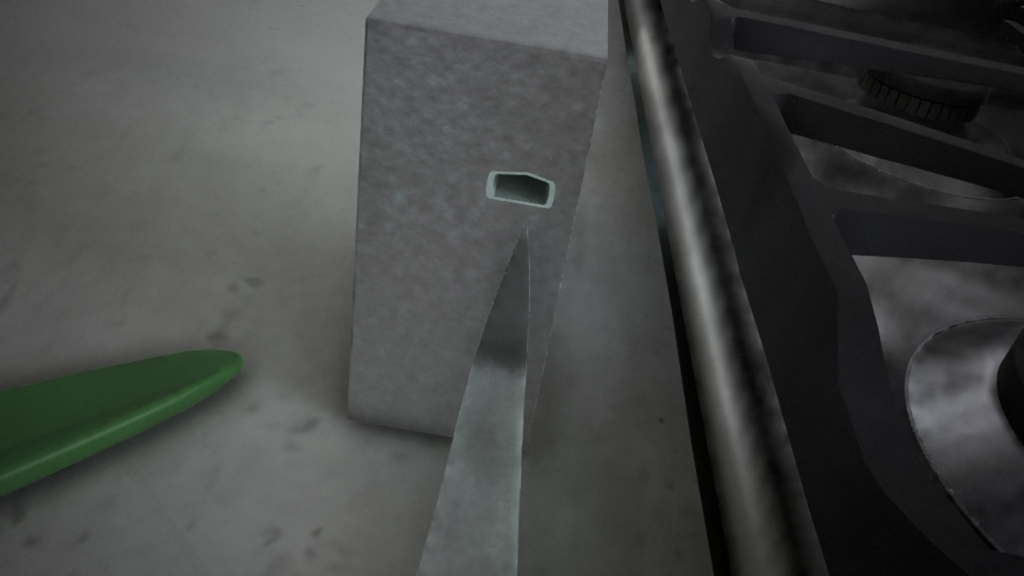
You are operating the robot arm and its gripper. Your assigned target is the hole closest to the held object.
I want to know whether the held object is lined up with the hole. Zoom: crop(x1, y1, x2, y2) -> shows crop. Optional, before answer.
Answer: crop(360, 20, 710, 370)
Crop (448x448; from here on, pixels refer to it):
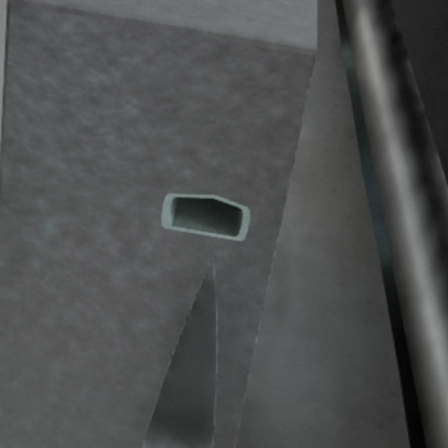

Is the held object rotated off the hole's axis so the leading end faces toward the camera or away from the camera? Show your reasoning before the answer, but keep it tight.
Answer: If it were straight, the held object would be seen about 29° from end-on
It's seen about 31° from end-on
Its rear end leans 31 - 29 = 2° away from the camera, so its leading end points toward the camera
So: toward

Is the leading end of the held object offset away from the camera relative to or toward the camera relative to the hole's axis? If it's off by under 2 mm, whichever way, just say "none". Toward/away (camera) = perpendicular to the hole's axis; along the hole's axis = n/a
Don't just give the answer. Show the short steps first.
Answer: Leading end at (212, 260), hole at (206, 214)
Gap along the axis ≈ 21.5 mm
Pushed straight in, it lands at (226, 173)
Its miss has a component of 44.4 px toward the camera
Scale that way ≈ 7.46 px/mm
Offset = 44.4 / 7.46 = 6.0 mm
So: toward
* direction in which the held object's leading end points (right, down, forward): [0.09, -0.57, 0.82]
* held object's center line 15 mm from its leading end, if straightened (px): (199, 338)
